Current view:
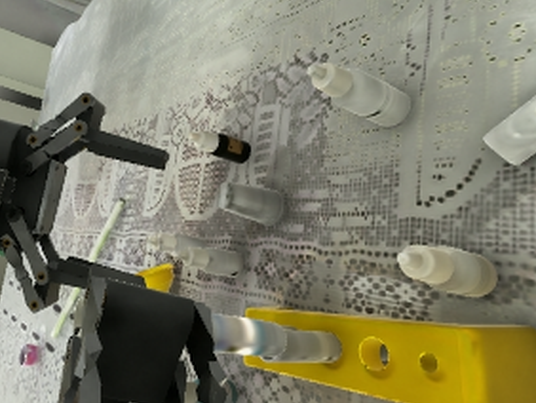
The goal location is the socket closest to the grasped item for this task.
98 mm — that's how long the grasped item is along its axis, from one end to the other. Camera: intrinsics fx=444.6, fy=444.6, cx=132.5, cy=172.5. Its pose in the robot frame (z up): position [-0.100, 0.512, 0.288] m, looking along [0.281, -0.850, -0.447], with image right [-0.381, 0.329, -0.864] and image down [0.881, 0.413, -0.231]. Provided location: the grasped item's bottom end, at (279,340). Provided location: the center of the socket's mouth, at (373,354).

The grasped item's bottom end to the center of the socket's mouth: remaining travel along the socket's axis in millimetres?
66.2 mm
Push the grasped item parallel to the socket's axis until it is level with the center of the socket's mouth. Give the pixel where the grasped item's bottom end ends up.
(367,347)
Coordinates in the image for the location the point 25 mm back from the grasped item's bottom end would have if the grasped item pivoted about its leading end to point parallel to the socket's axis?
(239,336)
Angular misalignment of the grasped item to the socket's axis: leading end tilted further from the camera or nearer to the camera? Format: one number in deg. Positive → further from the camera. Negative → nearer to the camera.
-8.8
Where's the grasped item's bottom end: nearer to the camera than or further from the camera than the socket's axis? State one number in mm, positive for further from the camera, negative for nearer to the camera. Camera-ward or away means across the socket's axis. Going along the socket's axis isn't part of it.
3.0
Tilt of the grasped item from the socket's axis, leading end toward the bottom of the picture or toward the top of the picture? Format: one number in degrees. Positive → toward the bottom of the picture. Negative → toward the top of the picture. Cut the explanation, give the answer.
1.4
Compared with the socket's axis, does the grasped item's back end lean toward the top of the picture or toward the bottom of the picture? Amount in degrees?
1.4 deg up
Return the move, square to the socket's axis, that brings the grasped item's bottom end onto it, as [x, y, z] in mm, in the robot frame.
[0.2, 4.1, 0.0]
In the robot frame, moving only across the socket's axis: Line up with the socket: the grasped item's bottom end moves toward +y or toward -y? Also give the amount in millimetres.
4.1 mm +y
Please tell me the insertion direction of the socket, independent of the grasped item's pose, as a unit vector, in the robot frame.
[0.00, 0.00, -1.00]
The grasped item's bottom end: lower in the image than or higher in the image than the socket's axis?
Higher
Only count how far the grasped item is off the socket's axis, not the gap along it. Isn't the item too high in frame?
Yes
